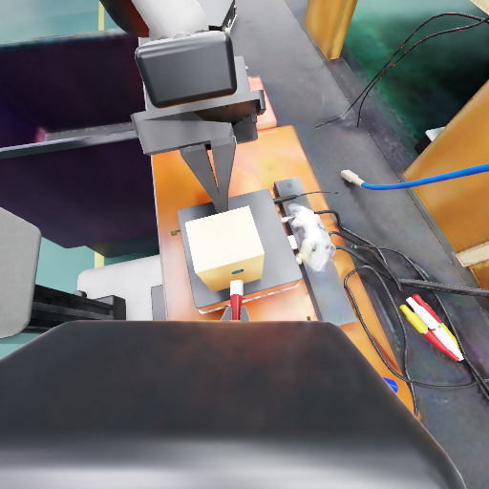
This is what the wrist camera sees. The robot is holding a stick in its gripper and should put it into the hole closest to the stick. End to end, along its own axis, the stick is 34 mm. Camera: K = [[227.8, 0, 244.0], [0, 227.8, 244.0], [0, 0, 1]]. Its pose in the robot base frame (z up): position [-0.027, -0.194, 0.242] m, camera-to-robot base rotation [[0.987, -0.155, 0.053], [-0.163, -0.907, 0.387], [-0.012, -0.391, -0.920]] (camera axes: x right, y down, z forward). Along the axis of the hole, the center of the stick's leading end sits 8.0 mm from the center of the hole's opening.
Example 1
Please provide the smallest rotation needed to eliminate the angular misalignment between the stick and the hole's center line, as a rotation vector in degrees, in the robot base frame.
[0, 0, 16]
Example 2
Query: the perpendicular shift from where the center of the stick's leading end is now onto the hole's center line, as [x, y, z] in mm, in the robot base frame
[2.6, 0.3, -5.6]
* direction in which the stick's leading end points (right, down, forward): [0.00, -0.92, 0.39]
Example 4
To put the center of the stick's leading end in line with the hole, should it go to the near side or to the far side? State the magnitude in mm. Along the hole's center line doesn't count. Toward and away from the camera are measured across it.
Can't tell exactly from this view: probably between 2.0 mm to the near side and 9.0 mm to the far side. A closer look or another angle would help.
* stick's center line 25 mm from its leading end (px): (236, 317)
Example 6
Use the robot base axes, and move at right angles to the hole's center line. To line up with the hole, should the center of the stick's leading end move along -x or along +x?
+x
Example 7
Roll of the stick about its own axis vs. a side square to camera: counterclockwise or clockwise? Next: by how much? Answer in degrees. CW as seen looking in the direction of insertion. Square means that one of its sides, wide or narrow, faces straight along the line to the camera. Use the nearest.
Unclear from this view: somewhere between 7° counterclockwise and 49° counterclockwise. A closer look or another angle would help.
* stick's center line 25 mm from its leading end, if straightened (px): (246, 316)
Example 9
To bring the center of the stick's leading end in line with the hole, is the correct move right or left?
right
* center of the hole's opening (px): (237, 271)
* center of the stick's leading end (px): (236, 280)
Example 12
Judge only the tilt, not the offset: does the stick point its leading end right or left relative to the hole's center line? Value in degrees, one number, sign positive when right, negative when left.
+16
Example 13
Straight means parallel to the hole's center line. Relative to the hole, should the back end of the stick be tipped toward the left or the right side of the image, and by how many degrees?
Toward the right side, 16 degrees
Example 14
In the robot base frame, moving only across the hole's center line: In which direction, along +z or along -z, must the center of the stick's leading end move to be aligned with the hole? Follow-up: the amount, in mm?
Can't tell exactly from this view: probably between 9.0 mm -z and 3.0 mm +z. A closer look or another angle would help.
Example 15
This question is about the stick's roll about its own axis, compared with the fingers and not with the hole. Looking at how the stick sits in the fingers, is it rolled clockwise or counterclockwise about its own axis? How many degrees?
Can't tell exactly from this view: somewhere between 6° clockwise and 35° counterclockwise. I'd look again from closer, or from another side.
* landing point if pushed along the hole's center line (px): (233, 270)
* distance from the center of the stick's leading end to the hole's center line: 6.2 mm
